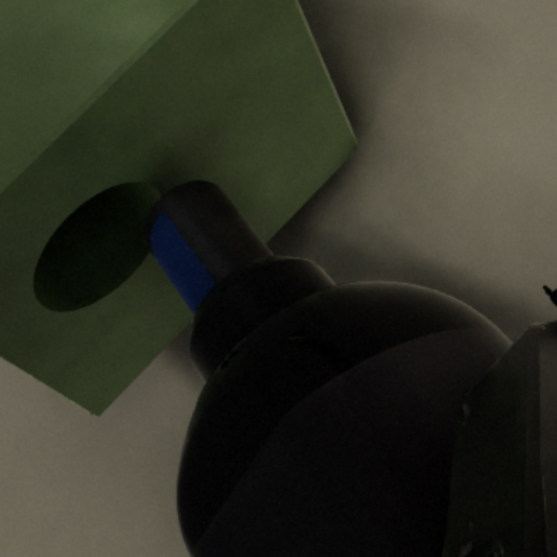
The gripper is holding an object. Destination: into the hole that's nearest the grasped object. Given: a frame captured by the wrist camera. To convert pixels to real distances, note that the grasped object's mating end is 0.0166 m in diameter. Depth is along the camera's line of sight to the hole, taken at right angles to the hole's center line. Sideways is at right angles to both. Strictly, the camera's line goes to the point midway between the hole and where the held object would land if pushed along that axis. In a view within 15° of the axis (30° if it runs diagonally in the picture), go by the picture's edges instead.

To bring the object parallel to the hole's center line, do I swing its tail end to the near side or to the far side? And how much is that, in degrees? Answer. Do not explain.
far side, 7°
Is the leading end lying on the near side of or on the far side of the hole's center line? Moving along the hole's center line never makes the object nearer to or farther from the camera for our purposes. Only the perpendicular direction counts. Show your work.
Leading end at (182, 214), hole at (101, 248)
Gap along the axis ≈ 3.1 mm
Pushed straight in, it lands at (164, 198)
Its miss has a component of 11.4 px to the far side
Scale that way ≈ 4.8 px/mm
Offset = 11.4 / 4.8 = 2.4 mm
Answer: far side
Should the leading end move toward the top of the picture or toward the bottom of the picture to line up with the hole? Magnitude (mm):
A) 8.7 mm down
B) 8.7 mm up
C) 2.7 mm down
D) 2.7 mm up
A
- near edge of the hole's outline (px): (66, 218)
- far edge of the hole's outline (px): (132, 274)
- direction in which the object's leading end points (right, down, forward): [-0.54, -0.62, 0.57]
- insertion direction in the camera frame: [-0.69, -0.57, 0.45]
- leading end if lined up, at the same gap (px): (119, 265)
